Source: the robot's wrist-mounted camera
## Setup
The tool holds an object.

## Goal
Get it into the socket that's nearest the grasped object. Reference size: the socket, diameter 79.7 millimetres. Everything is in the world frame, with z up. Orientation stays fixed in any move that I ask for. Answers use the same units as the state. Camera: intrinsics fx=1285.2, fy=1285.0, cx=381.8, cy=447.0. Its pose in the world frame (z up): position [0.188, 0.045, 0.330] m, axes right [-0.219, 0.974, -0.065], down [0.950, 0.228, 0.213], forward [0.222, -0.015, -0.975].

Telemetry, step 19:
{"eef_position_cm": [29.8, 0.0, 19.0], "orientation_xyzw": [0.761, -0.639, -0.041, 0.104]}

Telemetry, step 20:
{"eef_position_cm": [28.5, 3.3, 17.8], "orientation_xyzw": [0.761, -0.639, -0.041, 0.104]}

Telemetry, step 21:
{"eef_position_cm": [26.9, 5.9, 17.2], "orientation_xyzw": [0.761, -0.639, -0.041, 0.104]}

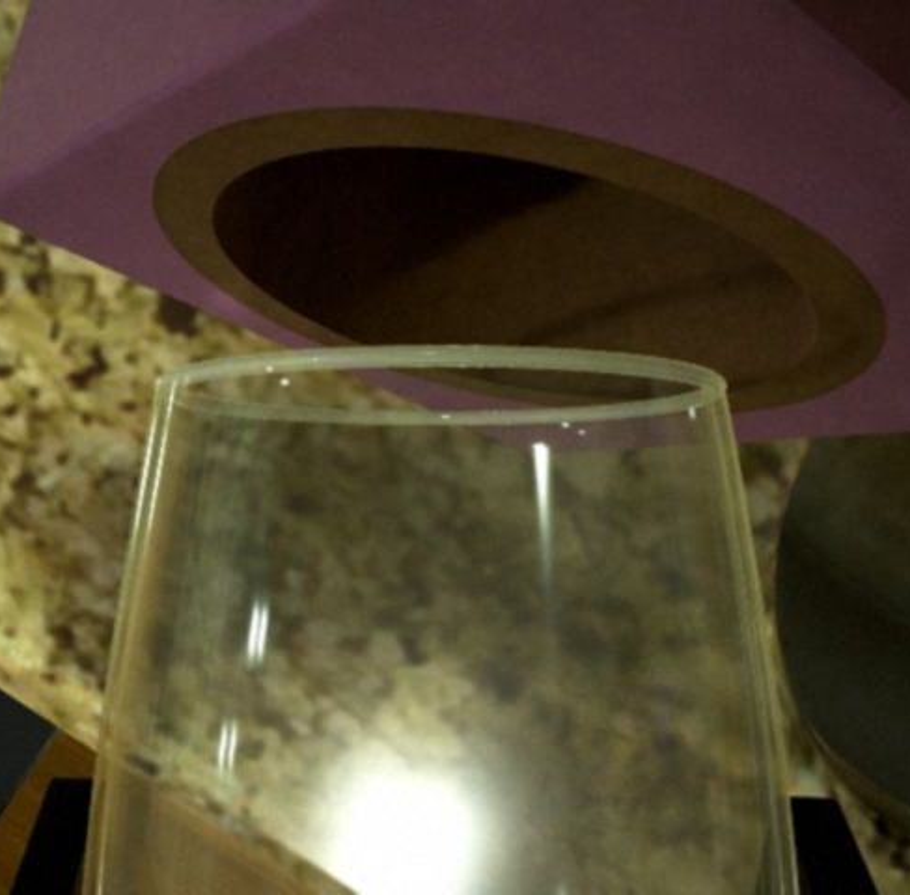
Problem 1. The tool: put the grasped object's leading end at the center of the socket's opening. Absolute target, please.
[25.8, 6.5, 15.6]
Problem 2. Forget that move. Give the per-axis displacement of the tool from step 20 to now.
[-1.6, 2.6, -0.6]
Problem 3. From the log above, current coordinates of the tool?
[26.9, 5.9, 17.2]
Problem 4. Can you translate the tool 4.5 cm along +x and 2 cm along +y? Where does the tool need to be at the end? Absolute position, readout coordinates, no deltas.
[31.4, 7.9, 17.2]
